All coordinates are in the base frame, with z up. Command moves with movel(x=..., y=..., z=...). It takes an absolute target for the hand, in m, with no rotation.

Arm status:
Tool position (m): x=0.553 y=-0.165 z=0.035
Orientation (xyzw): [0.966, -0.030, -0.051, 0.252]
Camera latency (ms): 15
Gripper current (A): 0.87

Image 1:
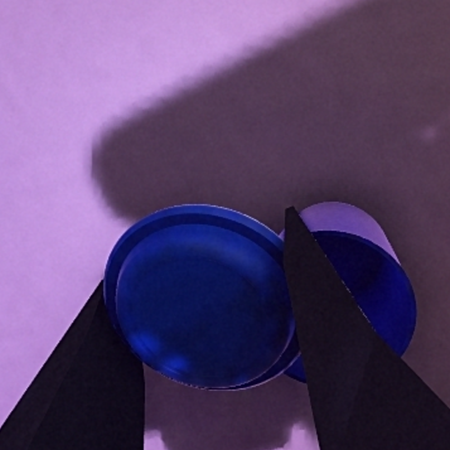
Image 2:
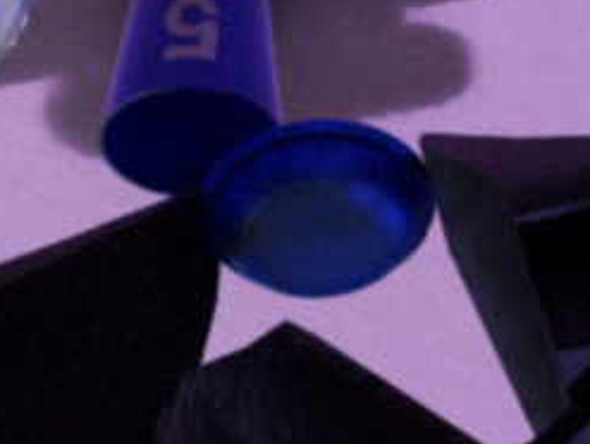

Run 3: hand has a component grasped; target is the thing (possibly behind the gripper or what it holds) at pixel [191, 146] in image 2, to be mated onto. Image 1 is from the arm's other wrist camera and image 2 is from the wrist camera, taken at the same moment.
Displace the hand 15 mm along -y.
movel(x=0.553, y=-0.180, z=0.035)

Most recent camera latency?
15 ms
